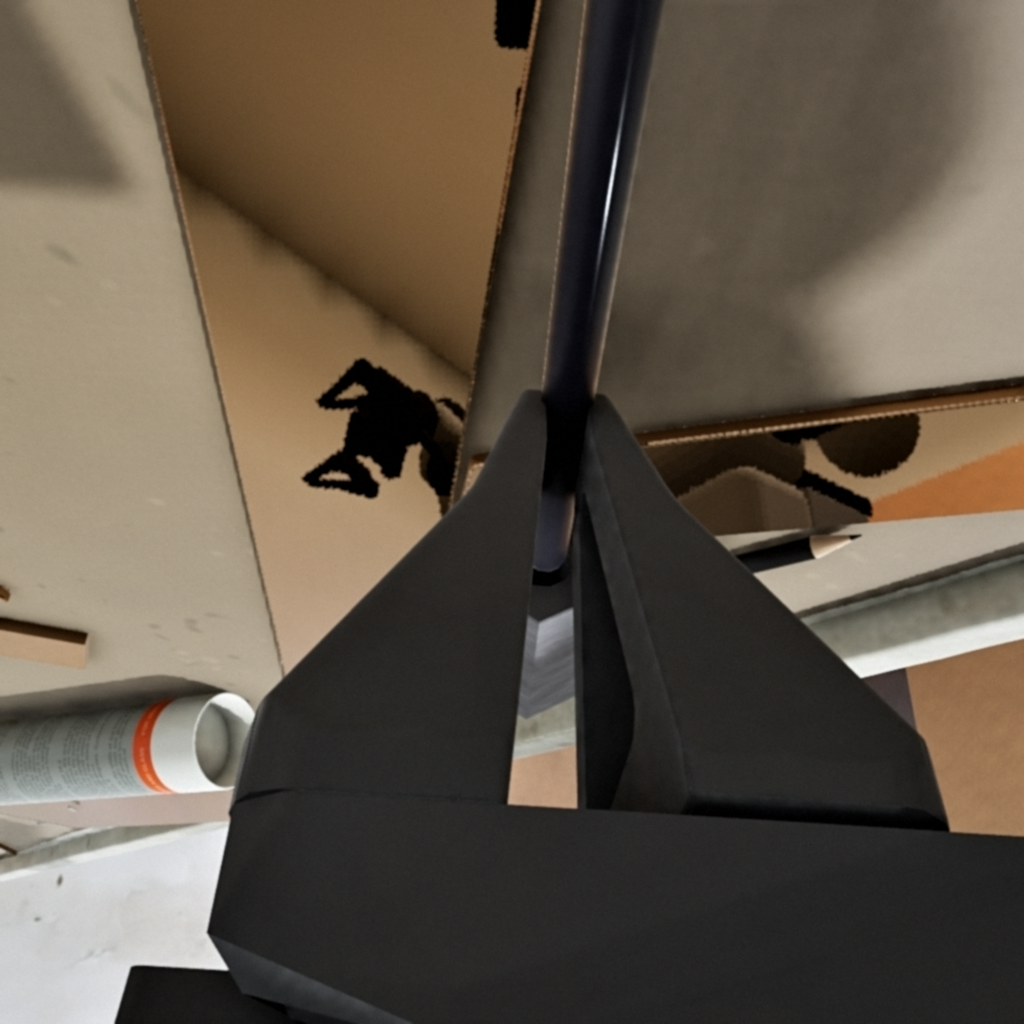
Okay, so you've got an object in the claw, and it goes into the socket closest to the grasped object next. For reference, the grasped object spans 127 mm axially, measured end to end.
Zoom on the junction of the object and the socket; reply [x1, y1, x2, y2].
[480, 440, 670, 630]
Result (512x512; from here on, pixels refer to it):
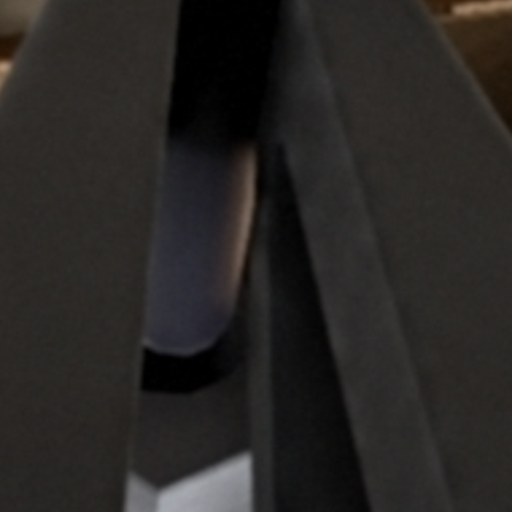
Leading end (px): [173, 317]
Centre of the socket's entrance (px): [170, 316]
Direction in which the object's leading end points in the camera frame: [-0.05, 0.60, 0.80]
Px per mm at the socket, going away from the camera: 13.5
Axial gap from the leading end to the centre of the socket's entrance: 4 mm
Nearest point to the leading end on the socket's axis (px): [173, 291]
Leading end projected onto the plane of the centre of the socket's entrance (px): [170, 341]

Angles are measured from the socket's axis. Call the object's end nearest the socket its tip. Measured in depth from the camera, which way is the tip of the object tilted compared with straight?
Toward the camera

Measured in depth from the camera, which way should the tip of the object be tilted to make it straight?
Away from the camera

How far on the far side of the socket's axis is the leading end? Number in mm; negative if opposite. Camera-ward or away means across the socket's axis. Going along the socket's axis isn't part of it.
-2
